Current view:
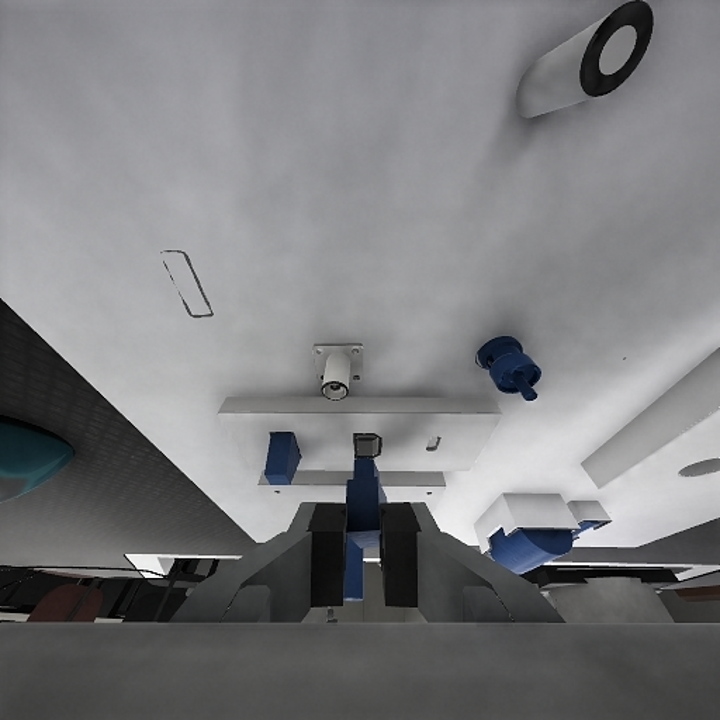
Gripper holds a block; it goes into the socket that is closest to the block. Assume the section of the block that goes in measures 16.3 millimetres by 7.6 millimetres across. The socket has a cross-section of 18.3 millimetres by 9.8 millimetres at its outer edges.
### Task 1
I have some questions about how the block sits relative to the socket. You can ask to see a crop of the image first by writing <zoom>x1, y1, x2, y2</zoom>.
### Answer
<zoom>260, 390, 440, 570</zoom>
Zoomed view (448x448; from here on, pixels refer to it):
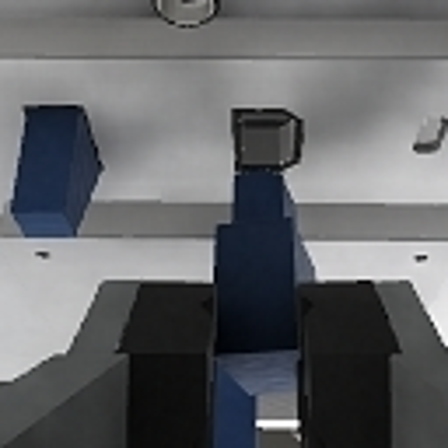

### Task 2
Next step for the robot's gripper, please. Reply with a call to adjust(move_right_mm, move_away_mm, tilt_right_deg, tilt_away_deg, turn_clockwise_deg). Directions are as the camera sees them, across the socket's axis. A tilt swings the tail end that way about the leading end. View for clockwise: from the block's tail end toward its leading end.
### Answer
adjust(0.3, 0.3, -1, -1, 14)

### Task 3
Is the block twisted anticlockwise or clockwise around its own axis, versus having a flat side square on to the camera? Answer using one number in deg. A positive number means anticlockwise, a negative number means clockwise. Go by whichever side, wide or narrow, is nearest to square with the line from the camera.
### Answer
+12

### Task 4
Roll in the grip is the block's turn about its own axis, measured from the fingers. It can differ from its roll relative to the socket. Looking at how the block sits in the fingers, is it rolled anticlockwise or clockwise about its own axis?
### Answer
anticlockwise

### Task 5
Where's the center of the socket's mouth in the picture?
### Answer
x=268, y=142

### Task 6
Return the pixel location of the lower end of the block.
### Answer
x=267, y=193

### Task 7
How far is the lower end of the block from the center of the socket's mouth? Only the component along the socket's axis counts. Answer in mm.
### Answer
10 mm

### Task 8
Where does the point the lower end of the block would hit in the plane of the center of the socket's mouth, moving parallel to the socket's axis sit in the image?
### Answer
x=266, y=141
